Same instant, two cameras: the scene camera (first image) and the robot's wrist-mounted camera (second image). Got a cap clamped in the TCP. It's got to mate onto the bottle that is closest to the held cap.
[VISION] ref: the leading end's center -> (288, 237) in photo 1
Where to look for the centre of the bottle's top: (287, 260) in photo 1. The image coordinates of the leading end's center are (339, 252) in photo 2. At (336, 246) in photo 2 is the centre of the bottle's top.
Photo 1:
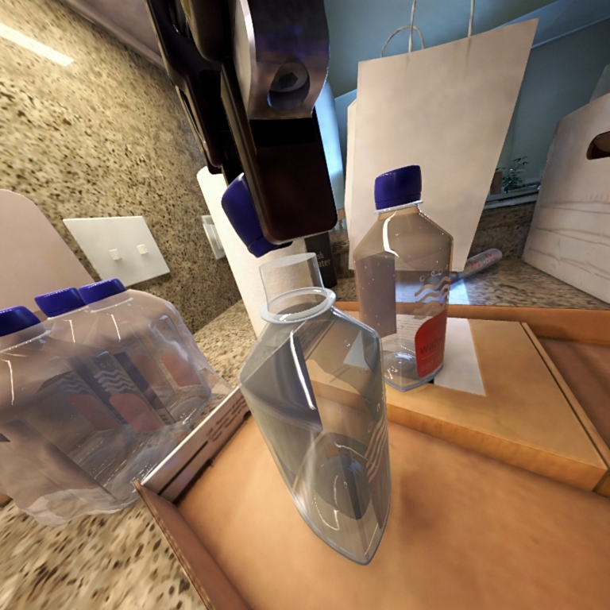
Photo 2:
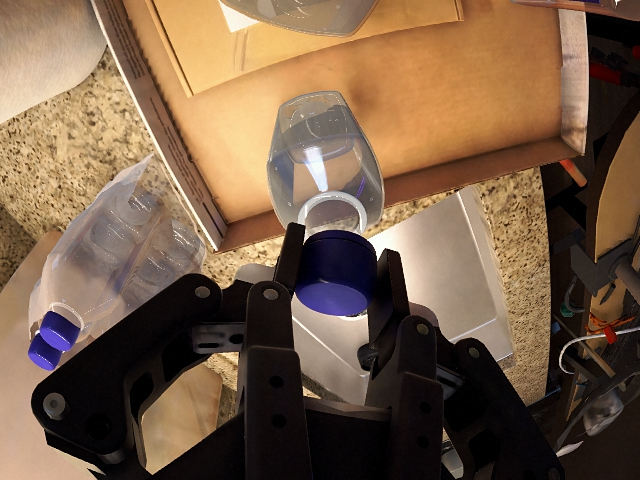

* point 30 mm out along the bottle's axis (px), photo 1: (264, 171)
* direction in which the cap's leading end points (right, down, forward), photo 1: [0.52, 0.78, 0.36]
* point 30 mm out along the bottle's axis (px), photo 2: (344, 298)
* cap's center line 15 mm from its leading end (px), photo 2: (335, 284)
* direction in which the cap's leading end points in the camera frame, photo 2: [0.15, -0.78, 0.61]
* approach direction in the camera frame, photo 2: [-0.06, -0.60, 0.80]
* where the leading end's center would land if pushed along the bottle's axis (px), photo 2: (337, 240)
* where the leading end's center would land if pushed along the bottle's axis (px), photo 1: (293, 257)
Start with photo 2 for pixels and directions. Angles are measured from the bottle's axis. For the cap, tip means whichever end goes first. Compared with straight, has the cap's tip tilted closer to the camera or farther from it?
Closer to the camera.
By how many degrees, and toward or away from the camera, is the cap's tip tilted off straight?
13 degrees, toward the camera.
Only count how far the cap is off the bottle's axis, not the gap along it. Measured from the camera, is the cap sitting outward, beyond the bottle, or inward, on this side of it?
Inward
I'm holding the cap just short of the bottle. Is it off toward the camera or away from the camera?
It's off toward the camera.
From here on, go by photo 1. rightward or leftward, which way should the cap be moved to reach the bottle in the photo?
leftward
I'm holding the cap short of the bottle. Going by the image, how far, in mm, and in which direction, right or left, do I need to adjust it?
3 mm, left
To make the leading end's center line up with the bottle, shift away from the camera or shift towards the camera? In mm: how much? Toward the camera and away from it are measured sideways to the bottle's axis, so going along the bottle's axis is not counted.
1 mm towards
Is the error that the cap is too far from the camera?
Yes
